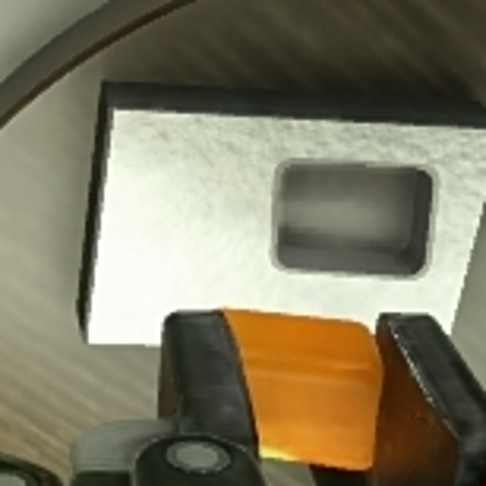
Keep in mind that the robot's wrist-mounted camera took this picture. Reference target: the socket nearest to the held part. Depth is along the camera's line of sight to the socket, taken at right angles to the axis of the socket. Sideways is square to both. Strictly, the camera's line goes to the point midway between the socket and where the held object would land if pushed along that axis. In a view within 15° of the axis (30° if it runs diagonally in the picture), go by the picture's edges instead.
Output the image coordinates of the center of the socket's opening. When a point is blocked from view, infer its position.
(354, 221)
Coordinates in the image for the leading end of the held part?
(285, 360)
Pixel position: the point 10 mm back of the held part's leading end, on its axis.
(290, 406)
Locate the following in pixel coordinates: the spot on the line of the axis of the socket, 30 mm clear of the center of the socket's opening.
(418, 325)
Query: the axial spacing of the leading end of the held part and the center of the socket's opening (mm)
28 mm
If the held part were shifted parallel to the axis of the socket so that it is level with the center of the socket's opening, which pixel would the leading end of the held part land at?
(243, 260)
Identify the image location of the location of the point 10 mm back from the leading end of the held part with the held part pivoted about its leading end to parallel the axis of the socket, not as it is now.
(304, 403)
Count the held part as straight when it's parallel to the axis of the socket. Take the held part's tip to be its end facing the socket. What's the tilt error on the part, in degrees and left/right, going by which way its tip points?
9° right
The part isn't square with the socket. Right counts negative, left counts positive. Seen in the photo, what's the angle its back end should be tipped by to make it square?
-9°
